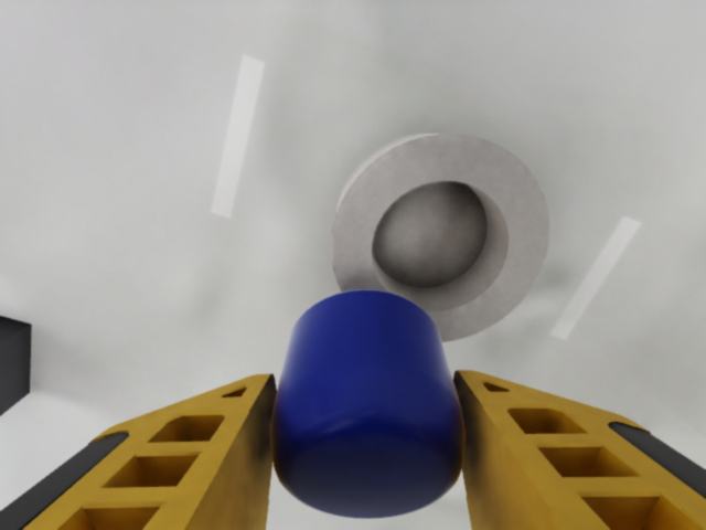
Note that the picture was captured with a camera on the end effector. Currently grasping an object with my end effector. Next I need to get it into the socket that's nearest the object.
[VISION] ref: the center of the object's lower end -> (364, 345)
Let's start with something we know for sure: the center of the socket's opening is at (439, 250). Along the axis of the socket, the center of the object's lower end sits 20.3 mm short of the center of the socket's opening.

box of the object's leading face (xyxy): [291, 286, 437, 393]
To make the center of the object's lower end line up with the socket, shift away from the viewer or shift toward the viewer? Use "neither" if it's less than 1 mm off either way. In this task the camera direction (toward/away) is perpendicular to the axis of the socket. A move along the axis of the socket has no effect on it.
toward
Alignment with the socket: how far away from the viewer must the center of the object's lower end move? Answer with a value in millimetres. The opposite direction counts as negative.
-14
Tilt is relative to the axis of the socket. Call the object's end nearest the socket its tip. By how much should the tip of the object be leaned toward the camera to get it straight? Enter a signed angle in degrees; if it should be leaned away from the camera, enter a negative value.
-11°
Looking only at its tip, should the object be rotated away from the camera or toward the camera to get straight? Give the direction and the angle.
Away from the camera, 11°
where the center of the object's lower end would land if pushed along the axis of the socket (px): (362, 312)
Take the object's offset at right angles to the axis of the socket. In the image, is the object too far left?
Yes
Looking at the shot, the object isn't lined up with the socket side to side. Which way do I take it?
Right
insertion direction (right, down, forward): [0.00, -0.35, 0.94]
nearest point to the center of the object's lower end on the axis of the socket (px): (456, 273)
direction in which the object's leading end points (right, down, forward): [0.01, -0.53, 0.85]
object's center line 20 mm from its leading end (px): (366, 404)
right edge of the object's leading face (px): (436, 329)
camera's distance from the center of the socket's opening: 11.8 cm
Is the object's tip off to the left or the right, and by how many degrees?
The right, 4°
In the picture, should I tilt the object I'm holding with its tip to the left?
Yes
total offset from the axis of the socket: 34 mm
